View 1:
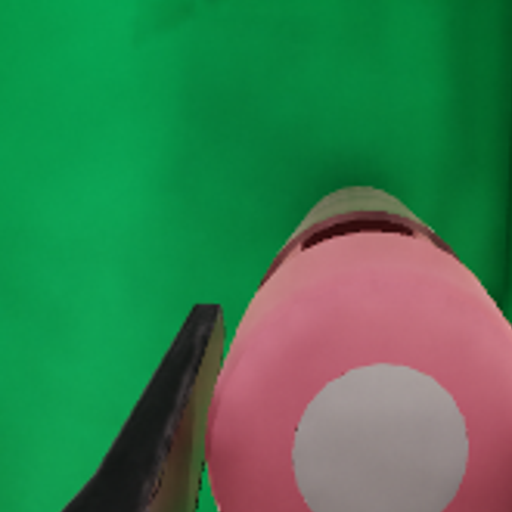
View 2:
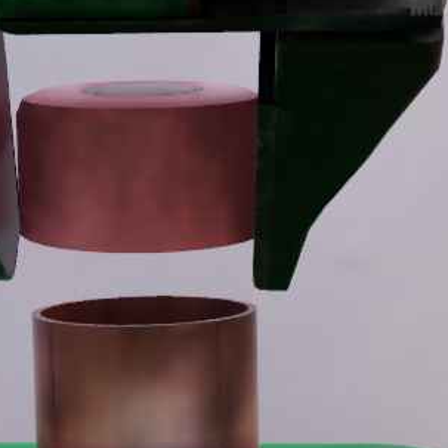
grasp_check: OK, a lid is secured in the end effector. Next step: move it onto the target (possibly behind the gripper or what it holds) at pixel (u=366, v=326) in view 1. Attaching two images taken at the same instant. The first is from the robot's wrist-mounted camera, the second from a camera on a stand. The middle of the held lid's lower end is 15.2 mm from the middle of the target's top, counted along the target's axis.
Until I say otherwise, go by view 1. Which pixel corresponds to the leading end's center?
[371, 371]
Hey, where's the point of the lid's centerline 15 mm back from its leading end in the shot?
[377, 414]
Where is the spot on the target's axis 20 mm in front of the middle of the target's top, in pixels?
[369, 357]
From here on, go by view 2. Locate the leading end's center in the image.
[143, 228]
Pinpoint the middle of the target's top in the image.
[144, 309]
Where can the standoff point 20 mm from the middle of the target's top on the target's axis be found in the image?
[141, 200]
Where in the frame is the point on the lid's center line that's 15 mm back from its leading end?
[141, 145]
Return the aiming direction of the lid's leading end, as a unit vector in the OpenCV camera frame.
[0.02, 0.98, 0.22]
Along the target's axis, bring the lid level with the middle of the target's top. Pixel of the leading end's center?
[145, 312]
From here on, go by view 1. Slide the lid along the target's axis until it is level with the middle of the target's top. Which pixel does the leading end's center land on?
[369, 346]
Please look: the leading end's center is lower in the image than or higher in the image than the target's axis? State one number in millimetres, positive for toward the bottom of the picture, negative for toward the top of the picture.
+3.4
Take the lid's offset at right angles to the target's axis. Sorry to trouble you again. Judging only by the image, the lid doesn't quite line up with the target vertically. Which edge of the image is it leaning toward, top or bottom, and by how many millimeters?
Bottom, 3.4 mm
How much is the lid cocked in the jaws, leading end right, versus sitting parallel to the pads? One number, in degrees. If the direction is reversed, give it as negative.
0
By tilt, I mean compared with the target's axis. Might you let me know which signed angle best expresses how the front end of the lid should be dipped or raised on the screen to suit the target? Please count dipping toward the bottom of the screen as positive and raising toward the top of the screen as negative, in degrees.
+6°
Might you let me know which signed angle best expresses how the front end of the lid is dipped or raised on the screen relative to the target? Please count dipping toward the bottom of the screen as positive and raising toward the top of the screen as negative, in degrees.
-6°
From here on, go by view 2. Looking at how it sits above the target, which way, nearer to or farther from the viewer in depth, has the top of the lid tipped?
Toward the viewer
